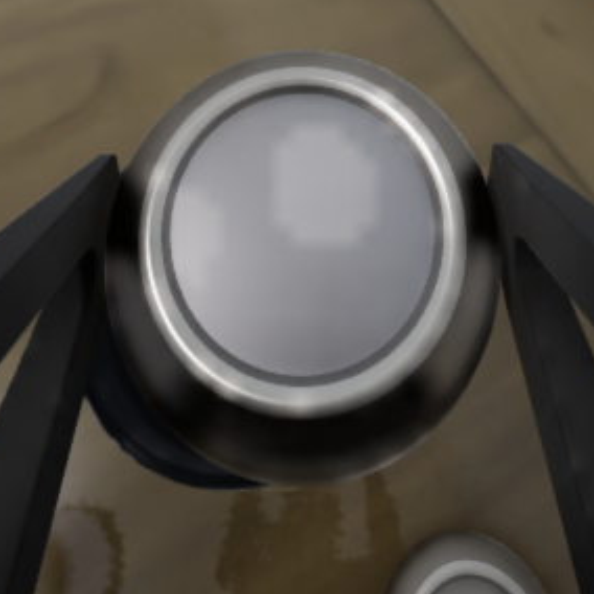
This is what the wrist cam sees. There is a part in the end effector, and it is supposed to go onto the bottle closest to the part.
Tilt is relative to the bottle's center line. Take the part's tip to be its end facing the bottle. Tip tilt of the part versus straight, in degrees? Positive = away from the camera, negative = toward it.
+4°
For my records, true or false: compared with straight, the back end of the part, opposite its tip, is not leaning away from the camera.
True
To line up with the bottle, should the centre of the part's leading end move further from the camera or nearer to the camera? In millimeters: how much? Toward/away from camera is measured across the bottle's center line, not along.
0.2 mm nearer
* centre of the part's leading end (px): (303, 235)
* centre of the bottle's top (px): (240, 264)
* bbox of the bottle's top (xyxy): [64, 108, 410, 491]
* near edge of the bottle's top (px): (272, 486)
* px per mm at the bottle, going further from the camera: 6.2
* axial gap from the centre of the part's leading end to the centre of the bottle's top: 7.0 mm
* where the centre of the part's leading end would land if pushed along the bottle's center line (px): (303, 247)
